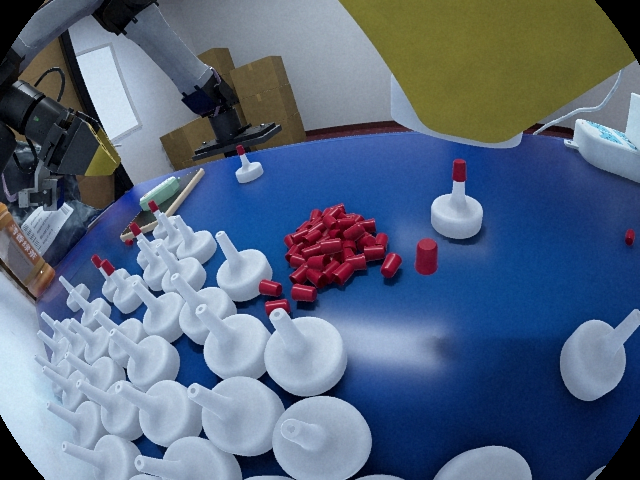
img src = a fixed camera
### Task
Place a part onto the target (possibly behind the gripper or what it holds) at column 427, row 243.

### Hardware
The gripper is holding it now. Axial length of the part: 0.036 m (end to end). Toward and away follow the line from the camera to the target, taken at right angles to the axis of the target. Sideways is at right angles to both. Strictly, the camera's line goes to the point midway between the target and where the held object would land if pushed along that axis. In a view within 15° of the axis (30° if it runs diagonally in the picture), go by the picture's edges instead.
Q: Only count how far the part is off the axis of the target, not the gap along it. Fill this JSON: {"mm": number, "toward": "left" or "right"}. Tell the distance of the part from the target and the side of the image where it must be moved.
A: {"mm": 7.9, "toward": "left"}
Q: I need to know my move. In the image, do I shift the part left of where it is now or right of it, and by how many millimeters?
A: Left of it, 7.9 mm
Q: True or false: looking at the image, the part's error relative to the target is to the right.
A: True
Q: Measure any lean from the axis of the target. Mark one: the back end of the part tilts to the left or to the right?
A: right
